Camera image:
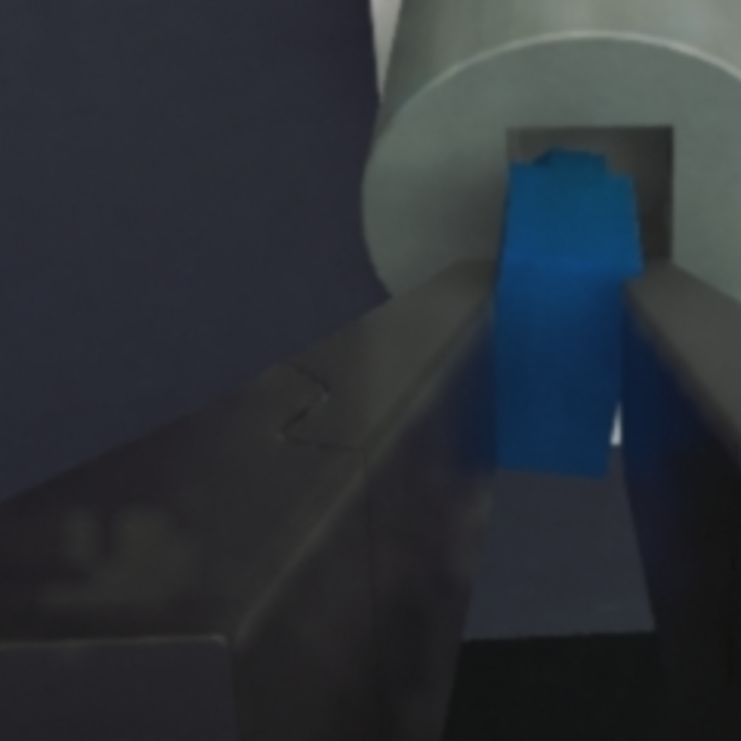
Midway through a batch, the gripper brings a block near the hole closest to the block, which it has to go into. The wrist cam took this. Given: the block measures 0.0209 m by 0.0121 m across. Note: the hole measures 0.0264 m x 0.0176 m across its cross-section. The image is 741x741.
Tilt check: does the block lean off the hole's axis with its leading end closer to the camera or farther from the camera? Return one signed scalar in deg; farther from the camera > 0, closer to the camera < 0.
15
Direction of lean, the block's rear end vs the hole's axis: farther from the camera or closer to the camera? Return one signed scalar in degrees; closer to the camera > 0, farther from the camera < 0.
15
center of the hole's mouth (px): [592, 223]
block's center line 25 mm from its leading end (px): [556, 360]
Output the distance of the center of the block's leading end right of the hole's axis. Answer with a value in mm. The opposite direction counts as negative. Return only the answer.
-3.7
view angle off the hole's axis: 43°
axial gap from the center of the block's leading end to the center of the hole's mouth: 2.7 mm
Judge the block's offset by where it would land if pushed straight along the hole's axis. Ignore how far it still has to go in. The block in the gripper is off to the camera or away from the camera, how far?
To the camera, 2.5 mm.
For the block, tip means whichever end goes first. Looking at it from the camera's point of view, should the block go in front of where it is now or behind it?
behind
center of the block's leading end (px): [557, 222]
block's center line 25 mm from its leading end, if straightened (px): [551, 419]
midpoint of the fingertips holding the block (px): [570, 291]
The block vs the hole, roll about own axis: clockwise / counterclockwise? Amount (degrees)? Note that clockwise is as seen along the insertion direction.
clockwise, 10°
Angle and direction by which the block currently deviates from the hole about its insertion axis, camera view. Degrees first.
10° clockwise
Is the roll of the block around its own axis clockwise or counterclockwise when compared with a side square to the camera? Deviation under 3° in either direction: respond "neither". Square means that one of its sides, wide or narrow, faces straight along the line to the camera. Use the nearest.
clockwise
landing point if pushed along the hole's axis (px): [557, 205]
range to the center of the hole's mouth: 15.5 cm
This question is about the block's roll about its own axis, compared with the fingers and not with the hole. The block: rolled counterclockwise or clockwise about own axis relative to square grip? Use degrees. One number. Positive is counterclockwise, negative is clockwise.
-9
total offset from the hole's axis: 4.5 mm
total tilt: 15°
